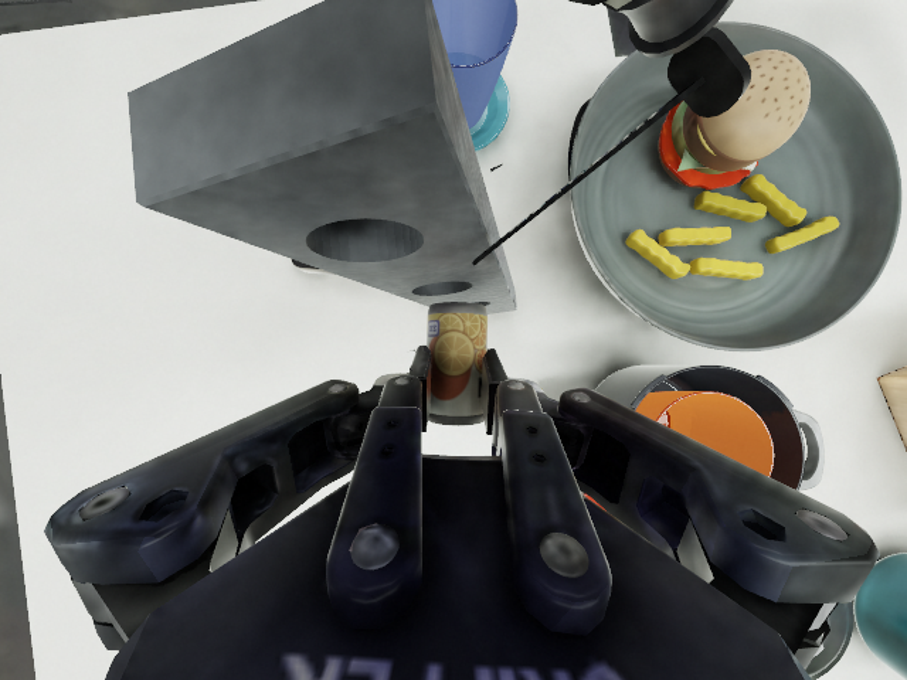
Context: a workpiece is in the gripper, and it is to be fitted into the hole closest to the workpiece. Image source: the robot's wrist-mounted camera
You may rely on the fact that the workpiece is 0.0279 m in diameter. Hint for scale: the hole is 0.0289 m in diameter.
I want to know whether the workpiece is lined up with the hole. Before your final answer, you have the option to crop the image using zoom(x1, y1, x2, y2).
zoom(340, 220, 580, 460)
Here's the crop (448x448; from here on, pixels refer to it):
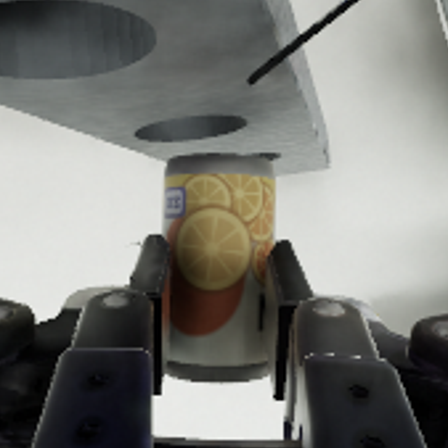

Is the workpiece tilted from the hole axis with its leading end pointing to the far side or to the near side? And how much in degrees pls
1° to the far side

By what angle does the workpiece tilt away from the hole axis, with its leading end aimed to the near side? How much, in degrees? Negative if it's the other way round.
-1

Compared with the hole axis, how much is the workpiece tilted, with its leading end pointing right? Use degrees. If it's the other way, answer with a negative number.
+8

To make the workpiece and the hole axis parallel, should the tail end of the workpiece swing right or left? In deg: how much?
8° right

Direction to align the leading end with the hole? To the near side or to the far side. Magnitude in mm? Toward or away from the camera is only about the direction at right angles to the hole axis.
Unclear from this view: somewhere between 3.0 mm to the near side and 11.0 mm to the far side. A closer look or another angle would help.
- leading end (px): x=219, y=161
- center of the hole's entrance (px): x=191, y=129
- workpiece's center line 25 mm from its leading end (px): x=217, y=263
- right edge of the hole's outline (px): x=248, y=123
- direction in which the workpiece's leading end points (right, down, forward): [0.02, -1.00, 0.05]
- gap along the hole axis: 9.5 mm
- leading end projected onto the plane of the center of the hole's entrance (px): x=215, y=123
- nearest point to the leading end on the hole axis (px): x=195, y=166
